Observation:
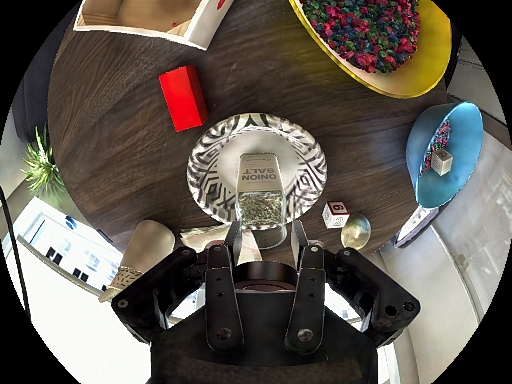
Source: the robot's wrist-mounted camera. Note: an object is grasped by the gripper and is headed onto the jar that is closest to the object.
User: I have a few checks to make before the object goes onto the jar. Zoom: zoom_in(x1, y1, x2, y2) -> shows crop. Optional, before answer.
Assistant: zoom_in(230, 190, 350, 310)
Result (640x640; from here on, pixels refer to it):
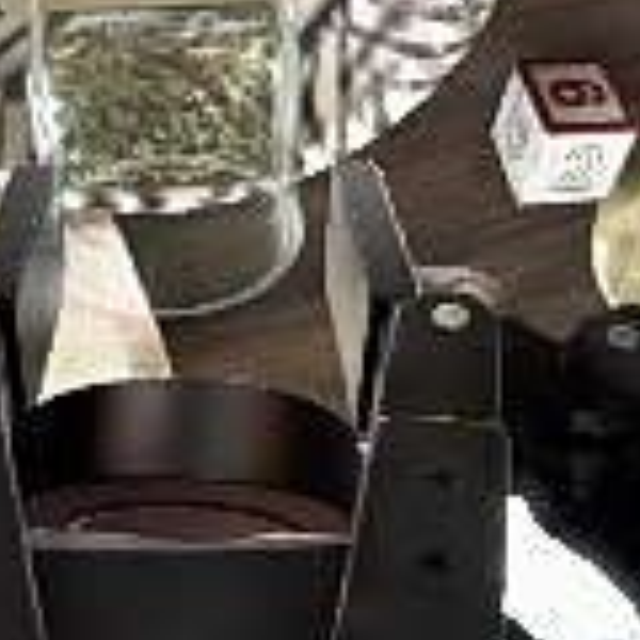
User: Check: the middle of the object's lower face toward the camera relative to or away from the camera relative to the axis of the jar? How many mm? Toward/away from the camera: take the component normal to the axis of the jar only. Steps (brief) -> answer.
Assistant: Leading end at x=185, y=459, jar at x=170, y=244
Gap along the axis ≈ 33.1 mm
Pushed straight on, it lands at x=175, y=254
Its miss has a component of 10.6 px away from the camera
Scale that way ≈ 4.11 px/mm
Offset = 10.6 / 4.11 = 2.6 mm
So: away, 2.6 mm
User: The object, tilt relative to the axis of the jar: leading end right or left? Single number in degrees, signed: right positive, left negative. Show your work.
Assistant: Leading end at x=185, y=459
10 mm back along its center line: x=182, y=531
If it were straight, that would be at x=189, y=531
The difference has a component of 7.3 px left
At about 8.33 px/mm, that's 7.3 / 8.33 = 0.9 mm
Its back end leans asin(0.9 / 10) = 5° that way, so its leading end points right
So: 5
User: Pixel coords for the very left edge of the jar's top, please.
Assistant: x=37, y=249
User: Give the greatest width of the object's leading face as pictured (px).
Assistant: 349 px
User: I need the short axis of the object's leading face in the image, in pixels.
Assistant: 144 px
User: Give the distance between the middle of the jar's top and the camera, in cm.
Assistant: 13.9 cm
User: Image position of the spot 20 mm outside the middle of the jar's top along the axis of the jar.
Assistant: x=176, y=362
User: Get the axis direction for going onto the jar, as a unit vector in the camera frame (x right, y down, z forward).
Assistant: [-0.02, -0.62, 0.78]
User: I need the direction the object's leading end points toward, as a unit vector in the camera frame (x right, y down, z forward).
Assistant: [0.07, -0.62, 0.78]
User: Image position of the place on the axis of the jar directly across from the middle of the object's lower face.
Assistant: x=180, y=451
